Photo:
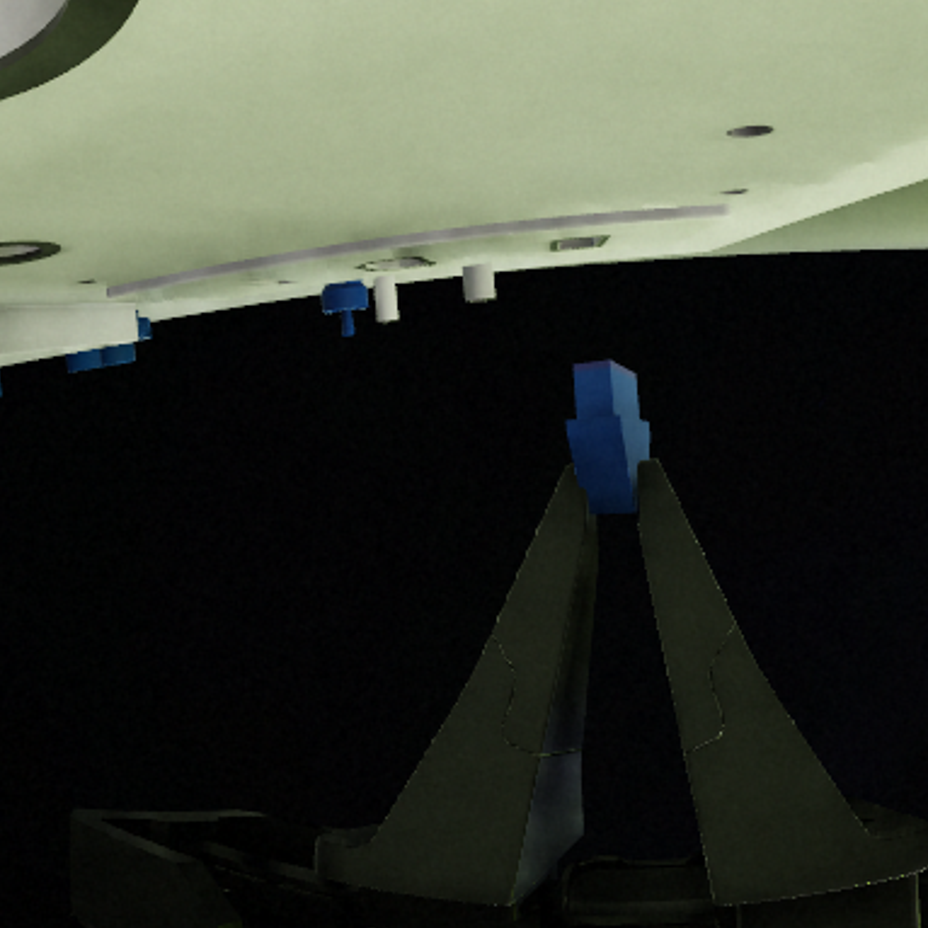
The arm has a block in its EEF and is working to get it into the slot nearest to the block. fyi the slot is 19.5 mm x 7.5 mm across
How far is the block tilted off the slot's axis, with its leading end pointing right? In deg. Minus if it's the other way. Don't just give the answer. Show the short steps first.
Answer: Leading end at [606, 369]
20 mm back along its center line: [615, 479]
If it were straight, that would be at [617, 475]
The difference has a component of 2.8 px left
At about 5.48 px/mm, that's 2.8 / 5.48 = 0.5 mm
Its rear end leans asin(0.5 / 20) = 1° that way, so its leading end points right
Answer: 1

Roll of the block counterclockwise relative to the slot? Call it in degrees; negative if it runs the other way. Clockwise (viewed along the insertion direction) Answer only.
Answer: 21

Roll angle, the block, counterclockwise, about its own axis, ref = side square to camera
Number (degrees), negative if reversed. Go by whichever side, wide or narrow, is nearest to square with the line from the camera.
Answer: 16

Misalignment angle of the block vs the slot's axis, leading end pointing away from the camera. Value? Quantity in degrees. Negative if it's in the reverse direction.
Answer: 15

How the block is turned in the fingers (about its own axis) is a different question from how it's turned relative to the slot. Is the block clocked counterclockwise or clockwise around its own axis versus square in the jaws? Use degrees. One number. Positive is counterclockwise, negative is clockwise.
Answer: 12
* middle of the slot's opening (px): [578, 244]
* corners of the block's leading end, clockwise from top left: [572, 364], [609, 359], [635, 373], [603, 377]
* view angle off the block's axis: 81°
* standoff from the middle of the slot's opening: 24.2 mm
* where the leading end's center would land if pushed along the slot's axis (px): [593, 236]
